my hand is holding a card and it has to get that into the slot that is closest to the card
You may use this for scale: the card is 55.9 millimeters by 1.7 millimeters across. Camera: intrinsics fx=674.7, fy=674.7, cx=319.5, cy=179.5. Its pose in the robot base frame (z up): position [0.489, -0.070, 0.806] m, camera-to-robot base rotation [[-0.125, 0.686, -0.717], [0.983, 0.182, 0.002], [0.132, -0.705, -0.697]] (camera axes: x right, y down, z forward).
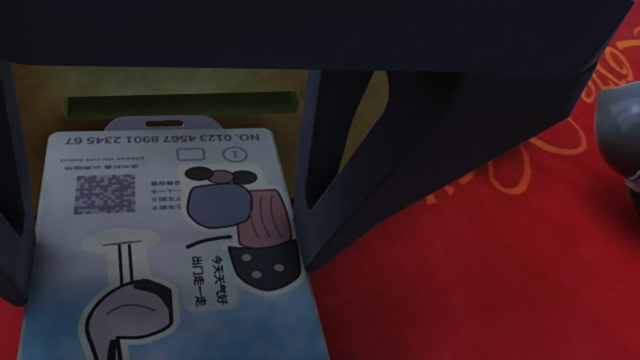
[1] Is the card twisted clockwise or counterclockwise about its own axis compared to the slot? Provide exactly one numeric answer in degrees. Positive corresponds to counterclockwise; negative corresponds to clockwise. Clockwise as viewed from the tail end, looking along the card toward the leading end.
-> -1
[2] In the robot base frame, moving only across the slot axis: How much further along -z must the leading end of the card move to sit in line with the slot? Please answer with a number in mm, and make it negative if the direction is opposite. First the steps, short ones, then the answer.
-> Move right ≈ 6.1 mm, along [-0.34, 0.94, 0.06]
Move to the far side ≈ -2.2 mm, along [-0.02, 0.06, -1.00]
z: 6.1 × 0.06 + -2.2 × -1.0 = 2.6 mm
Answer: -2.6
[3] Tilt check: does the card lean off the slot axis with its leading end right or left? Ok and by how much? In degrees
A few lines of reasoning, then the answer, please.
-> Leading end at (163, 116)
50 mm back along its center line: (172, 256)
If it were straight, that would be at (177, 265)
The difference has a component of 3.4 px left
At about 4.8 px/mm, that's 3.4 / 4.8 = 0.7 mm
Its tail end leans asin(0.7 / 50) = 1° that way, so its leading end points right
Answer: 1° right
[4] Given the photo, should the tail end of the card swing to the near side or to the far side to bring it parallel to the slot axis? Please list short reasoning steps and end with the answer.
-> Leading end at (163, 116)
50 mm back along its center line: (172, 256)
If it were straight, that would be at (177, 265)
The difference has a component of 9.9 px to the near side
At about 2.9 px/mm, that's 9.9 / 2.9 = 3.4 mm
Its tail end leans asin(3.4 / 50) = 4° that way, so its leading end points to the far side
Answer: Far side
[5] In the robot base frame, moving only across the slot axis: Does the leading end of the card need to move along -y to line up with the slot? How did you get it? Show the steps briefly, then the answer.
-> Move right ≈ 6.1 mm, along [-0.34, 0.94, 0.06]
Move to the far side ≈ -2.2 mm, along [-0.02, 0.06, -1.00]
y: 6.1 × 0.94 + -2.2 × 0.06 = 5.6 mm
Answer: No
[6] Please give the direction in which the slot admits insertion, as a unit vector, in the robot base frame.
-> [-0.94, -0.34, 0.00]
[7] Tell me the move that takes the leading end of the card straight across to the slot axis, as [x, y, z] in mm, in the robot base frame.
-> [-2.0, 5.6, 2.6]
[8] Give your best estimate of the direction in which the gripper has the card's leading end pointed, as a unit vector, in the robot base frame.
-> [-0.95, -0.32, -0.07]
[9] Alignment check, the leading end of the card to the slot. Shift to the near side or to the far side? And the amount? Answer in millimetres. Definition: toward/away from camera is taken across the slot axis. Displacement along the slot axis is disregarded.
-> 2.2 mm to the near side
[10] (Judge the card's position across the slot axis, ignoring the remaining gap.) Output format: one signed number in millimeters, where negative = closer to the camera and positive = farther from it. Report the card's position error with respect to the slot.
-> 2.2
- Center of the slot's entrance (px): (186, 105)
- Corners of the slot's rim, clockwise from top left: (60, 97), (301, 91), (298, 112), (64, 120)
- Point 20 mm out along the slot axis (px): (192, 156)
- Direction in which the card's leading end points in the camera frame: [-0.20, -0.66, 0.72]
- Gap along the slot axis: 1.1 mm
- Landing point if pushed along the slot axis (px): (163, 113)
